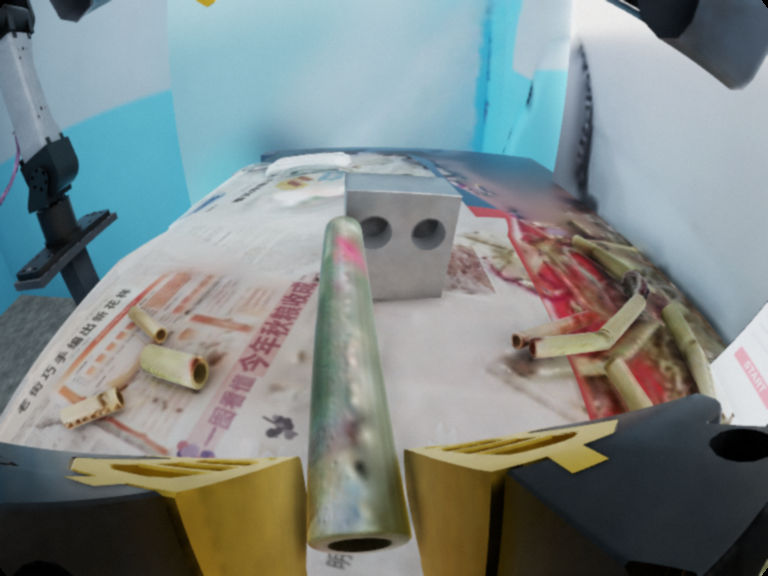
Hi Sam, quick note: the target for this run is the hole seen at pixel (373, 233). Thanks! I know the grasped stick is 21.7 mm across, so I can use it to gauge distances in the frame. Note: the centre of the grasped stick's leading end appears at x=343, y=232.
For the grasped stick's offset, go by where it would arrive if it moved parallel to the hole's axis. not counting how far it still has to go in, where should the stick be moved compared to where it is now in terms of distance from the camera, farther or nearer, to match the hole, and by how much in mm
farther, 10.8 mm
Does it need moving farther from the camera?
Yes.
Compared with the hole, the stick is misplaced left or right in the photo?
Left
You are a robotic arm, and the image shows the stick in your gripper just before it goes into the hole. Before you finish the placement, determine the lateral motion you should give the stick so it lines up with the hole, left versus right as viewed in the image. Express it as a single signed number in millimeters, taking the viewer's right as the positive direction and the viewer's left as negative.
+18.6 mm
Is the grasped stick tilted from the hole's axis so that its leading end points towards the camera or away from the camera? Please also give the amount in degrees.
Away, 3.0 degrees
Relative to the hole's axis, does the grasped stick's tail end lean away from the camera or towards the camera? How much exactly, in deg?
Towards, 3.0 degrees
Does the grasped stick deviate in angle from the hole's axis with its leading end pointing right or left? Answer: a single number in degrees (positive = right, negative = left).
0.3
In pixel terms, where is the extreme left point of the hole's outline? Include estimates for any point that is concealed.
x=355, y=235
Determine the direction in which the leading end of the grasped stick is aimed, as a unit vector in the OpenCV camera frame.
[-0.12, -0.53, 0.84]
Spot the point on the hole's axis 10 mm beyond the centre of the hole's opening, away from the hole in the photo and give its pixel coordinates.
x=375, y=240
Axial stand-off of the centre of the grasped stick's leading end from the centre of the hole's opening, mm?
15.4 mm
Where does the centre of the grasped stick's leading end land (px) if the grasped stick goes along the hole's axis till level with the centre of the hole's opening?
x=342, y=222
